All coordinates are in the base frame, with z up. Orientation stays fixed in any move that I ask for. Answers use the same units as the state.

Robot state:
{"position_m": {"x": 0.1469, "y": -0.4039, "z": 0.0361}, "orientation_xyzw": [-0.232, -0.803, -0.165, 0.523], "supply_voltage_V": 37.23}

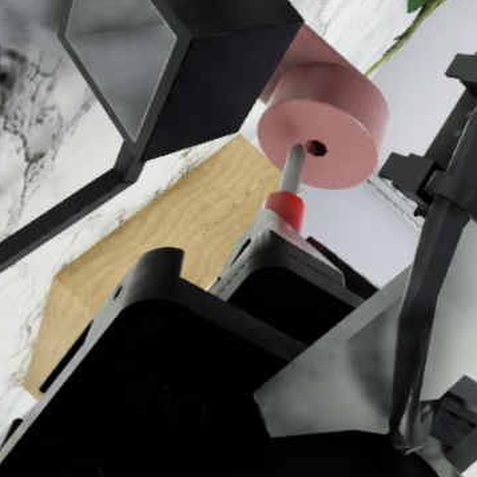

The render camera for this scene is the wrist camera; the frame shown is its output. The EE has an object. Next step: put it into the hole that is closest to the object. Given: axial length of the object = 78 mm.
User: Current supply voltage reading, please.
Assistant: 37.23 V
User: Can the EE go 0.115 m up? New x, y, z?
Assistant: {"x": 0.1469, "y": -0.4039, "z": 0.1511}
